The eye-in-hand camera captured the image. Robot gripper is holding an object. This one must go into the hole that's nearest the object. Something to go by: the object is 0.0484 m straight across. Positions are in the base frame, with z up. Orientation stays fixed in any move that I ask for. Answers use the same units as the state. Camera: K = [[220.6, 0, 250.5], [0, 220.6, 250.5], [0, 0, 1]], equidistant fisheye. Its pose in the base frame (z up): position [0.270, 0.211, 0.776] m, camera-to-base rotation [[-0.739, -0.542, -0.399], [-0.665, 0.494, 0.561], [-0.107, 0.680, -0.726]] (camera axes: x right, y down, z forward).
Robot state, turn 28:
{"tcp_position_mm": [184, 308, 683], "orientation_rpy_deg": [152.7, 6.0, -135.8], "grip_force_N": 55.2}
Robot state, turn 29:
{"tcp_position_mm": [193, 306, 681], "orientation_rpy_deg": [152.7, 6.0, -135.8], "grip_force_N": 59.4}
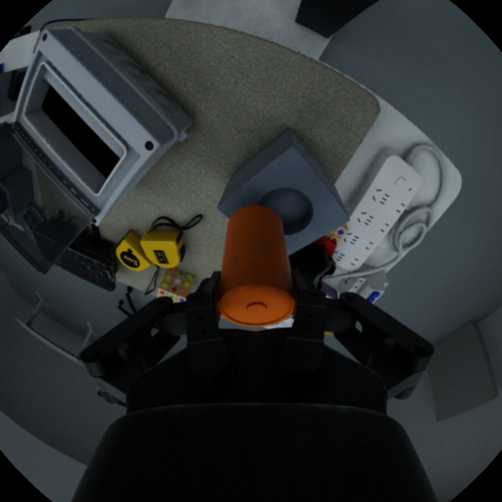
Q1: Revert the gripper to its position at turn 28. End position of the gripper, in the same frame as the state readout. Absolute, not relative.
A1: [184, 308, 683]

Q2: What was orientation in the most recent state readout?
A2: [152.7, 6.0, -135.8]
